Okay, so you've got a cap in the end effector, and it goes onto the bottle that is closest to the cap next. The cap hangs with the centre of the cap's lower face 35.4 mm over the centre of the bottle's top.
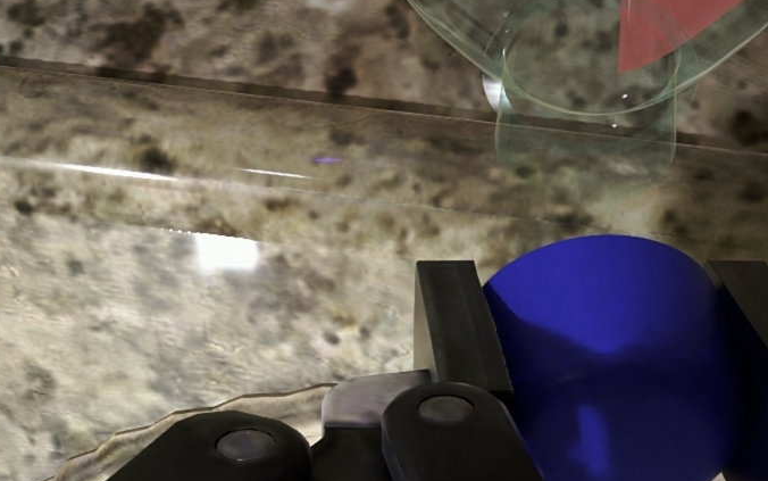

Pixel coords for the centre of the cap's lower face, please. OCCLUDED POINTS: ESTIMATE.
(590, 324)

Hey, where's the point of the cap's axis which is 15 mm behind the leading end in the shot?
(609, 421)

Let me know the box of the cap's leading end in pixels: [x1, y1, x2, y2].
[463, 232, 718, 406]

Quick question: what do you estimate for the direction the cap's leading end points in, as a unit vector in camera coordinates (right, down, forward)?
[-0.03, -0.69, 0.72]

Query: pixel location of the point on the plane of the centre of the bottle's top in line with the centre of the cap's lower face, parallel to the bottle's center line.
(601, 124)

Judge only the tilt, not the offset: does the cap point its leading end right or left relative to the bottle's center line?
left

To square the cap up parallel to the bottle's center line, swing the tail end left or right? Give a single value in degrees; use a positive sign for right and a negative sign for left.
-10.4

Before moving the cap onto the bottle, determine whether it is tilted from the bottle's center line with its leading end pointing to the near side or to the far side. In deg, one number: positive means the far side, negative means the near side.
+4.4

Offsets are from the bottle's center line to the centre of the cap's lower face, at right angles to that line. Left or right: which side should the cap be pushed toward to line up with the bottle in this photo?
left

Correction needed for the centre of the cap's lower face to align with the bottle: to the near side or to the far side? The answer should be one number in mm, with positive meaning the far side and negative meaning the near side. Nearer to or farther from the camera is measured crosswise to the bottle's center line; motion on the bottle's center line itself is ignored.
+3.9

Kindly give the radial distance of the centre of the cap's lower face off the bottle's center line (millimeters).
4.5
